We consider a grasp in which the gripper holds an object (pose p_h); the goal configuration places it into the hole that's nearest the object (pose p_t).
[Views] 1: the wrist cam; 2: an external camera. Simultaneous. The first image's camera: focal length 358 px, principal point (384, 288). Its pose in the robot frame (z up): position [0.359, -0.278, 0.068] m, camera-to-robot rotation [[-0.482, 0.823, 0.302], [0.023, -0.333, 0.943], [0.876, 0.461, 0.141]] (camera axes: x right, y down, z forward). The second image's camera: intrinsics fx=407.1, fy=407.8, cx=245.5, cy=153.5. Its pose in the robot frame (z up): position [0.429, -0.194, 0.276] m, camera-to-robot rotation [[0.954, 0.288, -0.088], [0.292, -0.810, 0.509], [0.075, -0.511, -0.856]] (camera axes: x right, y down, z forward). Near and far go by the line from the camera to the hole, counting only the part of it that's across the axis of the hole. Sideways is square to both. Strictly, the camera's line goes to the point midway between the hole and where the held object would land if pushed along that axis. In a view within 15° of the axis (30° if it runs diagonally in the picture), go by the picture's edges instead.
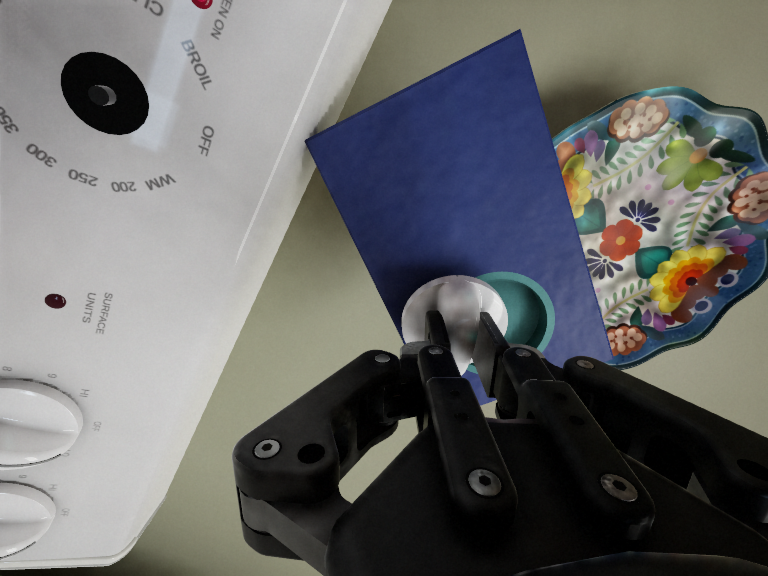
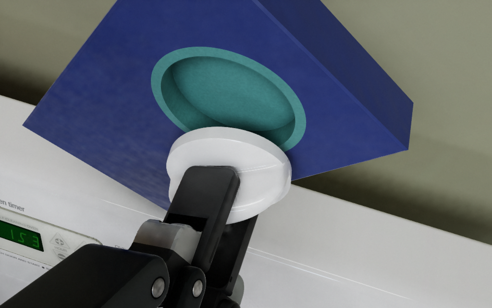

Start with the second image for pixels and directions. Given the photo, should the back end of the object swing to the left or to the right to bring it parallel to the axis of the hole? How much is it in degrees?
7.9 deg left
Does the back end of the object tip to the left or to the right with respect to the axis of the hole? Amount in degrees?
7.9 deg right
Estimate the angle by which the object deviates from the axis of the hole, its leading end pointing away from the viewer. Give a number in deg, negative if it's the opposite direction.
7.0
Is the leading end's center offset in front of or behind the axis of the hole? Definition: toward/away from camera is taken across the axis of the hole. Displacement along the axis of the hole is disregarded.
behind
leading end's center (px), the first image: (452, 320)
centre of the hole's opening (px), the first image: (496, 326)
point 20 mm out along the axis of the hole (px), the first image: (508, 344)
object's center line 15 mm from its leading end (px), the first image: (457, 339)
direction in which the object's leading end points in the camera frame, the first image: [0.01, -0.50, 0.87]
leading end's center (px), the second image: (230, 167)
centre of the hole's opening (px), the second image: (226, 109)
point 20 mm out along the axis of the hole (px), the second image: (208, 153)
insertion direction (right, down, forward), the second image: [0.29, -0.81, 0.51]
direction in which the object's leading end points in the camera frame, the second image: [0.13, -0.79, 0.60]
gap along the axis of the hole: 9 mm
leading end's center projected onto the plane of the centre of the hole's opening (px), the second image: (236, 149)
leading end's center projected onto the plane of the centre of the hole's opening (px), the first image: (449, 312)
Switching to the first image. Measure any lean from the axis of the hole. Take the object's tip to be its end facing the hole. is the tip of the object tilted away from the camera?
no
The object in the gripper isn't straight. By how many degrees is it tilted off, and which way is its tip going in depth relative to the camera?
9.5°, tip toward the camera
